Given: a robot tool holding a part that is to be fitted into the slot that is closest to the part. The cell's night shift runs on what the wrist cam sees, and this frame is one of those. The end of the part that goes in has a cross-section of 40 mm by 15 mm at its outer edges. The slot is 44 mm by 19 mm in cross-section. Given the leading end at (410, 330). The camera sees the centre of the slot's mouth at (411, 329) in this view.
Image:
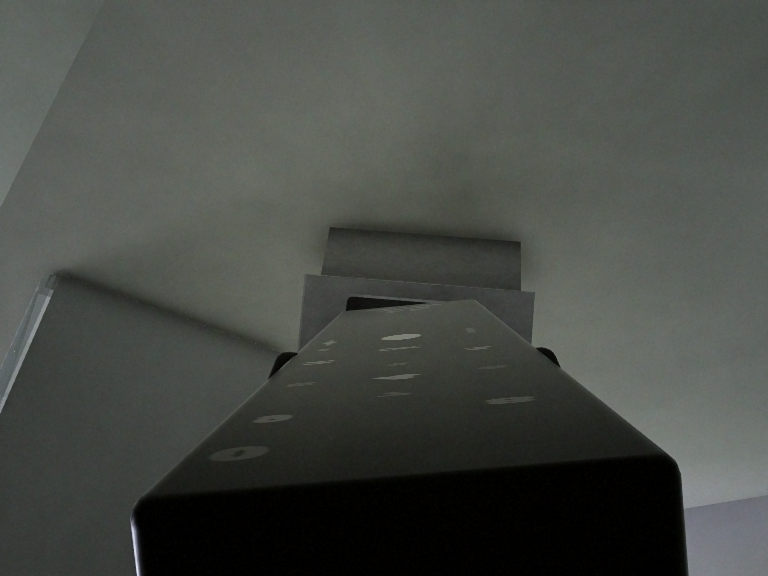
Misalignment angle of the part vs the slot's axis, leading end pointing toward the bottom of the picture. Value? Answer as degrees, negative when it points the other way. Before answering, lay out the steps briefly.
Leading end at (410, 330)
50 mm back along its center line: (410, 357)
If it were straight, that would be at (406, 326)
The difference has a component of 31.6 px toward the bottom of the picture
At about 4.6 px/mm, that's 31.6 / 4.6 = 6.9 mm
Its back end leans asin(6.9 / 50) = 8° that way, so its leading end points toward the top of the picture
Answer: -8

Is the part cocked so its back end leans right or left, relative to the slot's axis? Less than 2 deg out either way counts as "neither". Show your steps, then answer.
Leading end at (410, 330)
50 mm back along its center line: (410, 357)
If it were straight, that would be at (406, 326)
The difference has a component of 4.2 px right
At about 4.59 px/mm, that's 4.2 / 4.59 = 0.9 mm
Its back end leans asin(0.9 / 50) = 1° that way, so its leading end points left
Answer: neither

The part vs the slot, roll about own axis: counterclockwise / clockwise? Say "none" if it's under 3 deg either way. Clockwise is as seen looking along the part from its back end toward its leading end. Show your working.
Across its leading end, its midline runs from (343, 336) to (478, 324)
Matched to the slot, that would run from (342, 324) to (478, 336)
So it's rolled about 10° counterclockwise
Answer: Counterclockwise

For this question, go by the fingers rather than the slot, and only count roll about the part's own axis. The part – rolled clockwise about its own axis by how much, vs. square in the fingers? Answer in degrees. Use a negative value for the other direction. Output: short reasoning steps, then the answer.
Across its leading end, its midline runs from (343, 336) to (478, 324)
Square in the fingers, that would run from (342, 330) to (479, 330)
So it's rolled about 5° counterclockwise
Answer: -5
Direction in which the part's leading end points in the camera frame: [0.04, -0.06, 1.00]

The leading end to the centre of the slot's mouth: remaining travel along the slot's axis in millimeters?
Can't tell exactly when looking along the axis: probably 0 to 21 mm. A side view would settle it.
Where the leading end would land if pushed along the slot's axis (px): (411, 331)
